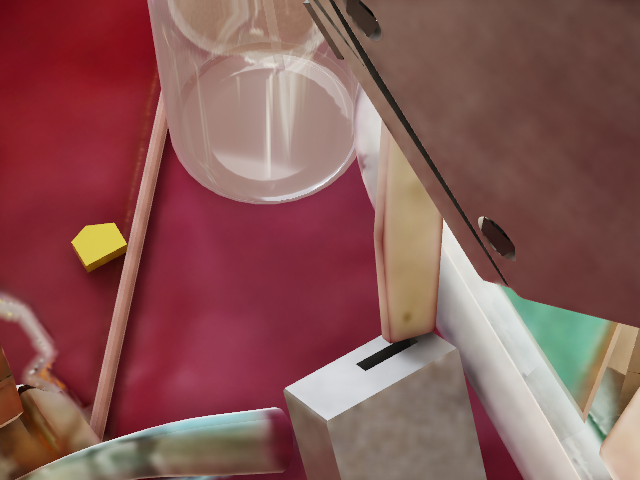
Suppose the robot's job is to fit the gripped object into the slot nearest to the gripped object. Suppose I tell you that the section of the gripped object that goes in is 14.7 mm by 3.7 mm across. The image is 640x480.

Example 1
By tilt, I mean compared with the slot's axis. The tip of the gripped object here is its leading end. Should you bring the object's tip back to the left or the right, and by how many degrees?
The right, 13°

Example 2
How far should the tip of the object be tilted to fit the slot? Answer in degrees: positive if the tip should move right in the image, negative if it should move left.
+13°

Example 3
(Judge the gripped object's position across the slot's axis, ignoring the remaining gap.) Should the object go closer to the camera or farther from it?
Closer

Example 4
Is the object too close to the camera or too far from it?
Too far

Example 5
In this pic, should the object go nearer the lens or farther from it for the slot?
Nearer

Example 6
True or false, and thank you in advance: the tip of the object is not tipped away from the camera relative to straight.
True

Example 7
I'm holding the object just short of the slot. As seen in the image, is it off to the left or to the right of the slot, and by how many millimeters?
To the right, 5.9 mm

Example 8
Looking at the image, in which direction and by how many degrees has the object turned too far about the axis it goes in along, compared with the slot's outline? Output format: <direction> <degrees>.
clockwise 3

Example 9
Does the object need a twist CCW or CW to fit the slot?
It needs a 3° twist CCW.
